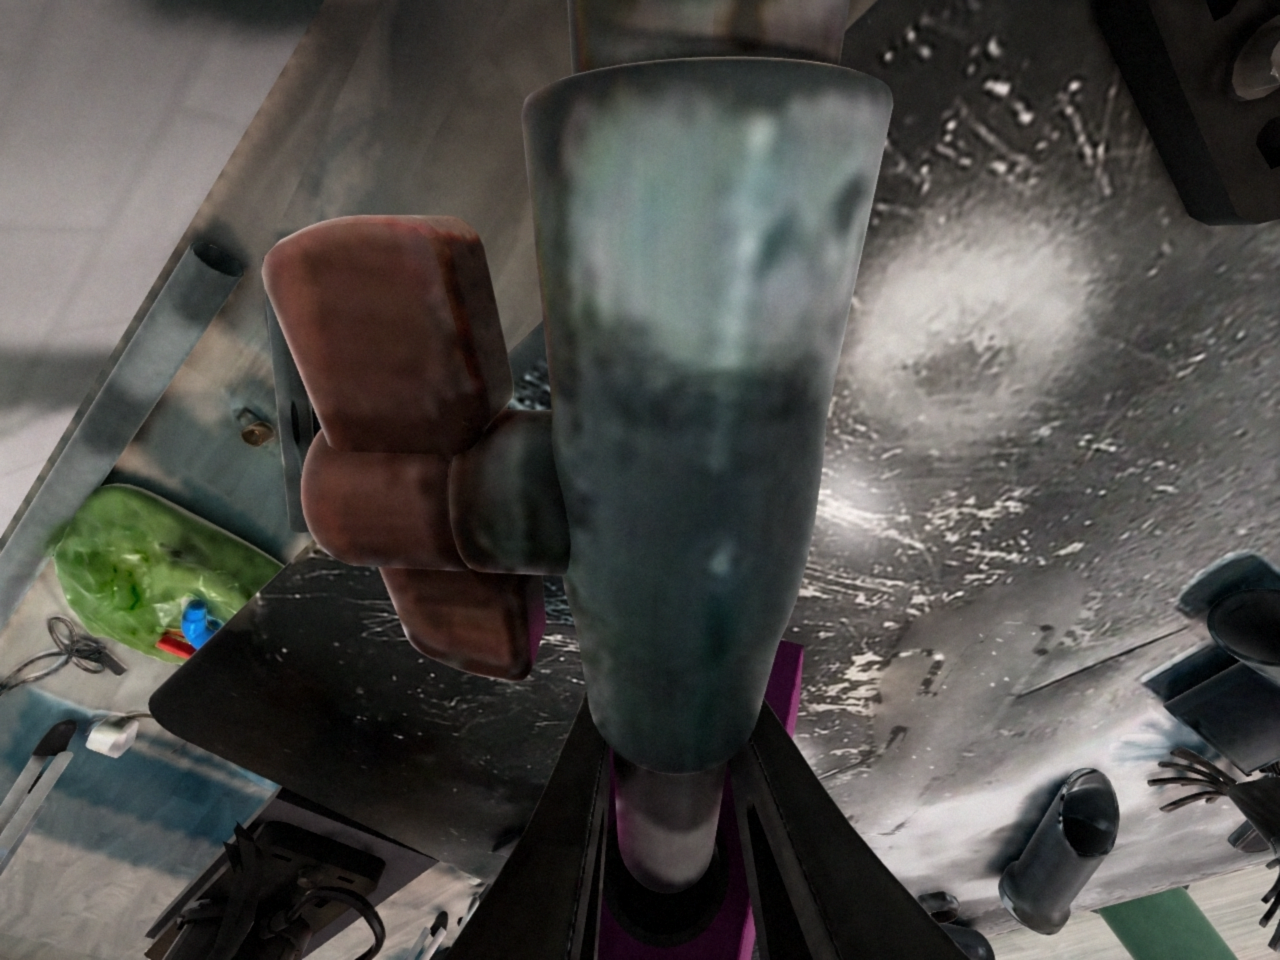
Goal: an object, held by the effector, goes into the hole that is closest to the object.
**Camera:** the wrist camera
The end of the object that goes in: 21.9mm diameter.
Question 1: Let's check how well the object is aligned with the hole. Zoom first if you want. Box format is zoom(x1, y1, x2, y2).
zoom(410, 500, 850, 940)
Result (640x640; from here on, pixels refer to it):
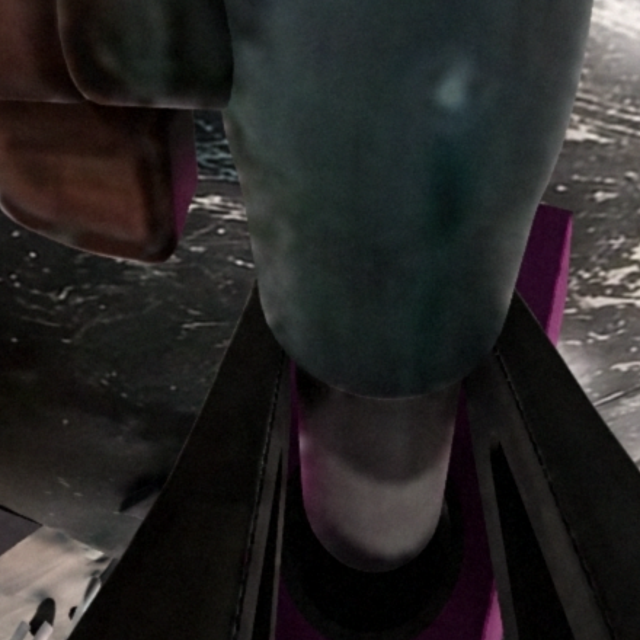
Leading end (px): (371, 484)
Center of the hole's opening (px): (368, 523)
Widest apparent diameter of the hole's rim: 195 px
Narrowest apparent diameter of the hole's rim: 161 px
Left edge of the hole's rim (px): (288, 542)
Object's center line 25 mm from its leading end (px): (375, 397)
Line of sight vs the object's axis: 23°
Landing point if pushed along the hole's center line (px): (373, 496)
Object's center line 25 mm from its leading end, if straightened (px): (356, 391)

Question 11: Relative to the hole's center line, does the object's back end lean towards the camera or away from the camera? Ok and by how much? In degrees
3° towards

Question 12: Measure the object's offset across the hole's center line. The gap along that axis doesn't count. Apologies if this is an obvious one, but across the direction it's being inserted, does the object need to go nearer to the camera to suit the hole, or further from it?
nearer

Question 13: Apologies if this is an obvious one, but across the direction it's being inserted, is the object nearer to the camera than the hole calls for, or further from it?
further

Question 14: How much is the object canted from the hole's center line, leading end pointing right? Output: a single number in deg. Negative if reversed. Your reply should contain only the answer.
-6

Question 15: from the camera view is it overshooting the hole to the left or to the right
to the right

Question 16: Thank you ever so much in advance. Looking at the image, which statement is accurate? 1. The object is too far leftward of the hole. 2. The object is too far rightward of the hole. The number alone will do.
2
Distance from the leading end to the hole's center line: 3.8 mm
